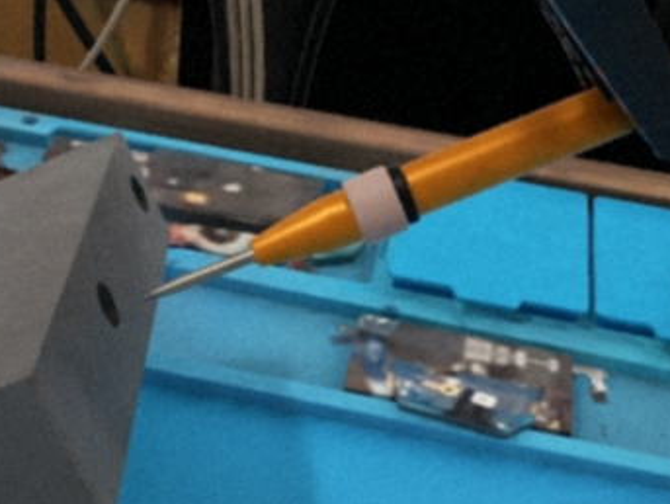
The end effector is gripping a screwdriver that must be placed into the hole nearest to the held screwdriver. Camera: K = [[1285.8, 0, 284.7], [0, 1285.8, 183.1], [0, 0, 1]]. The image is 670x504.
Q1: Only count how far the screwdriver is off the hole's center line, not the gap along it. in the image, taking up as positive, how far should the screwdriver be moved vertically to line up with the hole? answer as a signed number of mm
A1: +1.1 mm
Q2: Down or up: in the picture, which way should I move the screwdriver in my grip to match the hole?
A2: up
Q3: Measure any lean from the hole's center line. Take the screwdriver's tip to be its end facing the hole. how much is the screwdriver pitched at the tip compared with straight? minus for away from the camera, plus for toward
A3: +5.6°
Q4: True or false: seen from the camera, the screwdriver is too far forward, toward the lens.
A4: False
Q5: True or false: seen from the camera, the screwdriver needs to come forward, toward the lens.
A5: True
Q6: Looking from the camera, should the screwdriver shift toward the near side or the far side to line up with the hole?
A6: Near side
